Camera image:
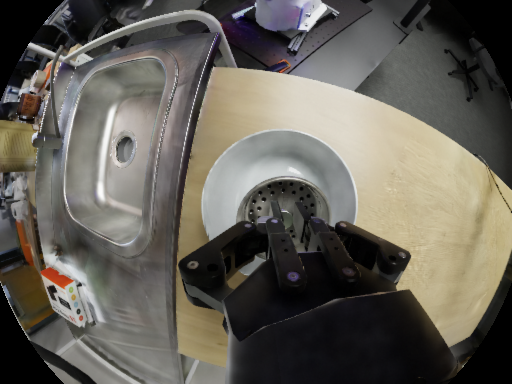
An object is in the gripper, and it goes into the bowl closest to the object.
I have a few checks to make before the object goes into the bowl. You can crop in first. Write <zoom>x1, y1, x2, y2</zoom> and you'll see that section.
<zoom>100, 74, 410, 384</zoom>
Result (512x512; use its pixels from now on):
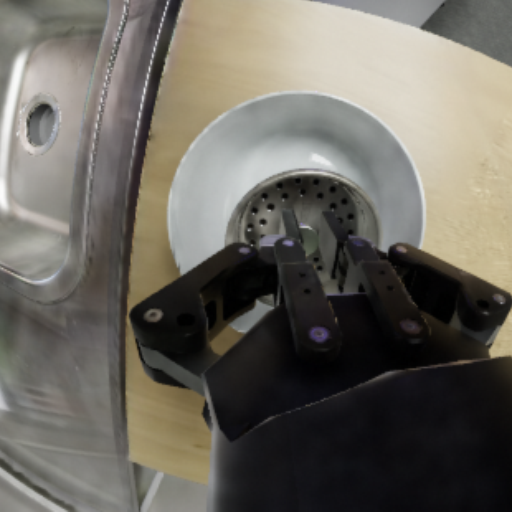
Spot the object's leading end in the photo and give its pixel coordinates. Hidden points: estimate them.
(301, 229)
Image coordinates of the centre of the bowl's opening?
(298, 225)
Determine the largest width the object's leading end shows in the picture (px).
114 px
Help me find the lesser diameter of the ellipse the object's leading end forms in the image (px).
103 px
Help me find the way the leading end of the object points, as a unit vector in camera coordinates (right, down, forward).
[0.04, -0.33, 0.94]
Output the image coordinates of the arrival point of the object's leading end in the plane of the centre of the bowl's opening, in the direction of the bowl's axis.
(299, 221)
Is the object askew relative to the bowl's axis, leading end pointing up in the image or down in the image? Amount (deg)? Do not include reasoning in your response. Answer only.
Up, 14°
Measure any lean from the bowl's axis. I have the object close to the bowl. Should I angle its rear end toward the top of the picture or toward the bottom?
Top
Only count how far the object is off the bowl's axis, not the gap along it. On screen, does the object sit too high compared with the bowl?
Yes
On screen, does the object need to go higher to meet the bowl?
No
